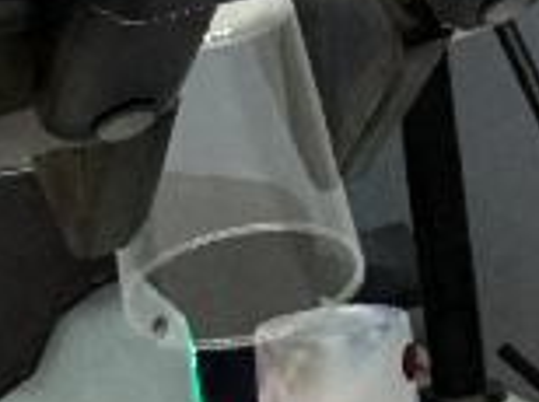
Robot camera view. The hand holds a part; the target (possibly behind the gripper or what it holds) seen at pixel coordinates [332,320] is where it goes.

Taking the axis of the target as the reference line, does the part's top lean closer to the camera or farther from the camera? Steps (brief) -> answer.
If it were straight, the part would be seen about 80° from end-on
It's seen about 63° from end-on
Its top leans 80 - 63 = 17° closer to the camera, so its lower end points farther from the camera
Final answer: closer
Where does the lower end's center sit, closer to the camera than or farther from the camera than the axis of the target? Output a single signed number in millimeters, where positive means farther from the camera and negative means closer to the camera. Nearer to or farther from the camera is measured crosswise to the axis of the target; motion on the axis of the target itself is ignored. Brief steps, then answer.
Lower end at [244, 285], target at [332, 320]
Gap along the axis ≈ 4.6 mm
Pushed straight on, it lands at [248, 325]
Its miss has a component of 4.5 px farther from the camera
Scale that way ≈ 1.75 px/mm
Offset = 4.5 / 1.75 = 2.6 mm
Final answer: 2.6
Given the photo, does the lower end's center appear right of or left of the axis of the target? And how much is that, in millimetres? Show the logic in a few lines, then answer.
Lower end at [244, 285], target at [332, 320]
Gap along the axis ≈ 4.6 mm
Pushed straight on, it lands at [248, 325]
Its miss has a component of 83.6 px left
Scale that way ≈ 9.01 px/mm
Offset = 83.6 / 9.01 = 9.3 mm
Final answer: 9.3 mm left
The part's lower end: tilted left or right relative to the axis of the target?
right
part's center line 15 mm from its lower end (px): [222, 164]
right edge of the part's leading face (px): [365, 263]
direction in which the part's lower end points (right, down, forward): [0.11, 0.93, 0.34]
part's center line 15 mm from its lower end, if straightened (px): [232, 152]
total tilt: 19 degrees
